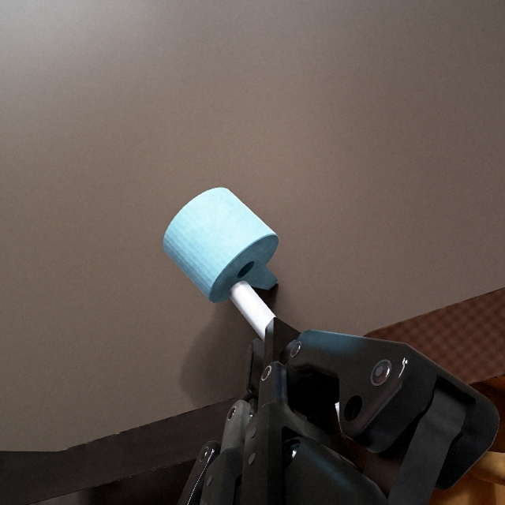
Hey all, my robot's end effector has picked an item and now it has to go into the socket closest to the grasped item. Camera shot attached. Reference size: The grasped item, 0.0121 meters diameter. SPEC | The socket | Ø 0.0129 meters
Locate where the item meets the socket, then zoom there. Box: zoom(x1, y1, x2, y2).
zoom(180, 230, 300, 350)
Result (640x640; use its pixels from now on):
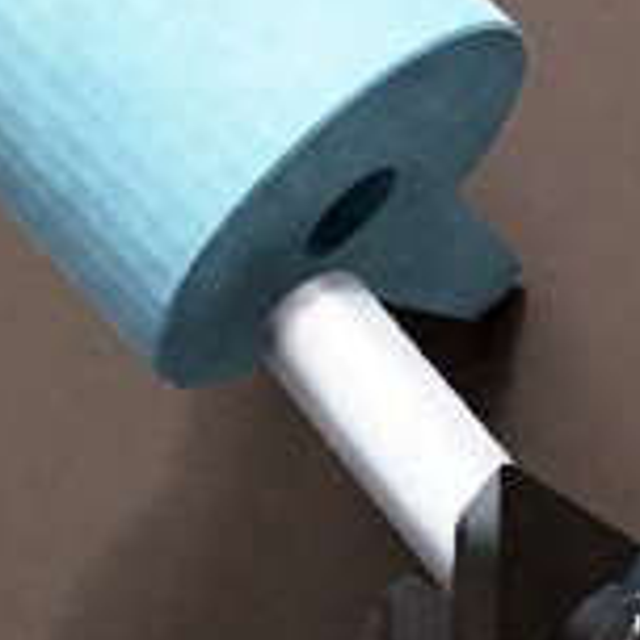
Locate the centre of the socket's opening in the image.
(350, 213)
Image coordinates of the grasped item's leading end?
(306, 314)
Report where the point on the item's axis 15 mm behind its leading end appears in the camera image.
(395, 422)
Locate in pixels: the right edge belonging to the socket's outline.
(395, 169)
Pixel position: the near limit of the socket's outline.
(338, 198)
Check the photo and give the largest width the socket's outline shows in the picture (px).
125 px
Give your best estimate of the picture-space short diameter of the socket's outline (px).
37 px
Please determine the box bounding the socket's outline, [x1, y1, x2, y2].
[303, 166, 396, 259]
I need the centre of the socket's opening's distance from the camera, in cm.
21.9 cm
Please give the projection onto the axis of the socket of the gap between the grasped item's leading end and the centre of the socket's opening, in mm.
6.4 mm
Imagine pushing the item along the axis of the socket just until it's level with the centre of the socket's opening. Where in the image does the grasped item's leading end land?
(263, 269)
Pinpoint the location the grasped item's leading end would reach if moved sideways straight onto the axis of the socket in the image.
(393, 255)
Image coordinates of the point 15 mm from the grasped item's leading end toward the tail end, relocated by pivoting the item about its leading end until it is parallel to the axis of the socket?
(410, 421)
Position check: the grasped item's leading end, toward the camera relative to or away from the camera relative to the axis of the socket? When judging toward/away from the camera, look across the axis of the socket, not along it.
Toward
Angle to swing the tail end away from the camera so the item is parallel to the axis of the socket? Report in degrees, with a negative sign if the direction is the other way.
11
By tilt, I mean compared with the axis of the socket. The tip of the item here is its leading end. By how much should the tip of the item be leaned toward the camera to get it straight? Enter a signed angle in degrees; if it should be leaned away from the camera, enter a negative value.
11°
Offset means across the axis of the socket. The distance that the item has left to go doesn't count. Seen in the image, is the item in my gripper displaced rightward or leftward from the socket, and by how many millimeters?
Leftward, 10.3 mm
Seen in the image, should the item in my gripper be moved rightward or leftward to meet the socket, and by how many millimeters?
Rightward, 10.3 mm
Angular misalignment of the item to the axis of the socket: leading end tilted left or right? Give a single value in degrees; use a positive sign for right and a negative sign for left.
4
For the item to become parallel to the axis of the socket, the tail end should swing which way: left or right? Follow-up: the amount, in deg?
Right, 4°
